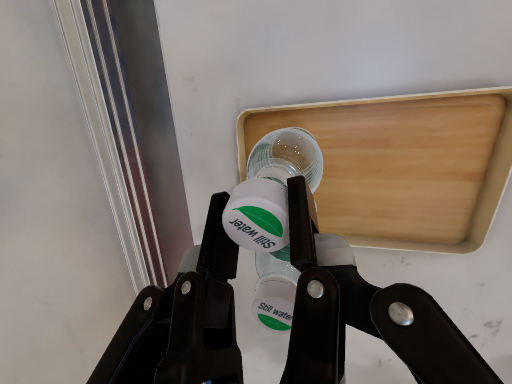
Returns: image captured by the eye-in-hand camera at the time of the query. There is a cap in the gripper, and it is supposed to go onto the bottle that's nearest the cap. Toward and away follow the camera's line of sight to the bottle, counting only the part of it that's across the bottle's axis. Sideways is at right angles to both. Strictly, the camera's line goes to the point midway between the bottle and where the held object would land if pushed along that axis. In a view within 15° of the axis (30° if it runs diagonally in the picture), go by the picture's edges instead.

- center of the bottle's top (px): (268, 197)
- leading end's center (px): (262, 206)
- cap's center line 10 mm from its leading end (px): (258, 220)
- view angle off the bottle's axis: 23°
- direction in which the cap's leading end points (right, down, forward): [0.22, -0.54, 0.81]
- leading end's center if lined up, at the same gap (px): (267, 201)
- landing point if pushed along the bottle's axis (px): (264, 203)

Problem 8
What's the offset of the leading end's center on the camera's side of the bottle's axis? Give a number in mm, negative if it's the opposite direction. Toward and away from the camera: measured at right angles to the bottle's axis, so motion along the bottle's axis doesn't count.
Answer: -3.8

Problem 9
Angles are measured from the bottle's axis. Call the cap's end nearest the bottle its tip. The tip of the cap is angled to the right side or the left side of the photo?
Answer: It is angled to the left side.

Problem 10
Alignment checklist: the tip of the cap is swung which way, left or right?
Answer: left

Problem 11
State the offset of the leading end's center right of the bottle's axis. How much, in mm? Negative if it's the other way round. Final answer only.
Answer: -0.6

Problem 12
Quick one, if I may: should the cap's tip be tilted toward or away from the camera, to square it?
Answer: Away
